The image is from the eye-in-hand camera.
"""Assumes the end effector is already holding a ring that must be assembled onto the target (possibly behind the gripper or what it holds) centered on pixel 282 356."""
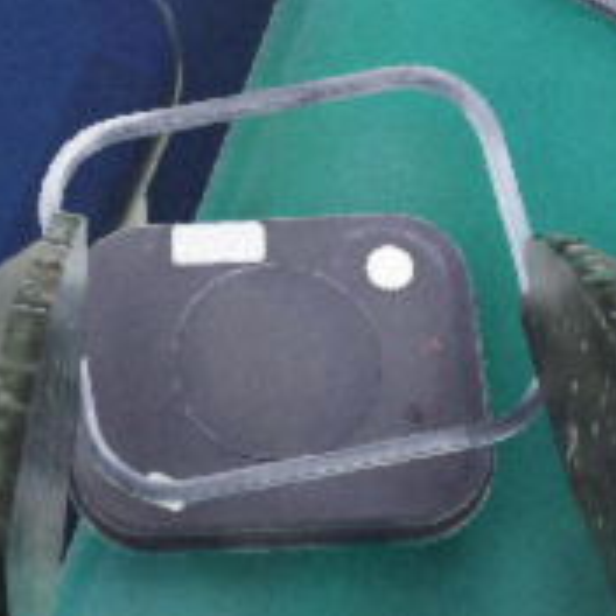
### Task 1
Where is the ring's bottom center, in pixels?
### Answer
[293, 279]
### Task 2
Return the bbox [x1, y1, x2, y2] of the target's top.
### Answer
[88, 217, 485, 510]
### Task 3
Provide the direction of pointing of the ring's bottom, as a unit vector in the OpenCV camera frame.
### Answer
[0.03, 0.30, 0.95]
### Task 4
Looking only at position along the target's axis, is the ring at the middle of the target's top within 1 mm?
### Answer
No
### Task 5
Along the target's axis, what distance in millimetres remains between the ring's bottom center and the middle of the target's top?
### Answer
12.1 mm
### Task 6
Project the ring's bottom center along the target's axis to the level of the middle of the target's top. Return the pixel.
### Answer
[287, 328]
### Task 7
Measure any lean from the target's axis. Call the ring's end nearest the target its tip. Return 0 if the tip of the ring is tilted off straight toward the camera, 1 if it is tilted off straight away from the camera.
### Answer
1
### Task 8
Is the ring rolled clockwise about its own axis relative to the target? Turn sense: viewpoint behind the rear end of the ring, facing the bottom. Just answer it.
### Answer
No
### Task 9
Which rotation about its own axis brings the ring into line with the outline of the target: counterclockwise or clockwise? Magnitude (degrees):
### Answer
Clockwise, 11 degrees
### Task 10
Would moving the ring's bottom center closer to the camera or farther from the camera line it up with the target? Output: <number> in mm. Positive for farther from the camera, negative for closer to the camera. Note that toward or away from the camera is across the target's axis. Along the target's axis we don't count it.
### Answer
-3.1
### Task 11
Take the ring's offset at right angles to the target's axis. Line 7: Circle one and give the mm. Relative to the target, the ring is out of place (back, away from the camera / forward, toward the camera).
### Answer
Back, away from the camera, 3.1 mm
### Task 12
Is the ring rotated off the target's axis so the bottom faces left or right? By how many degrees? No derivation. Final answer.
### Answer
Left, 1 degree
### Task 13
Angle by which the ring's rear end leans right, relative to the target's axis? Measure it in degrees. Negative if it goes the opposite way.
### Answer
1
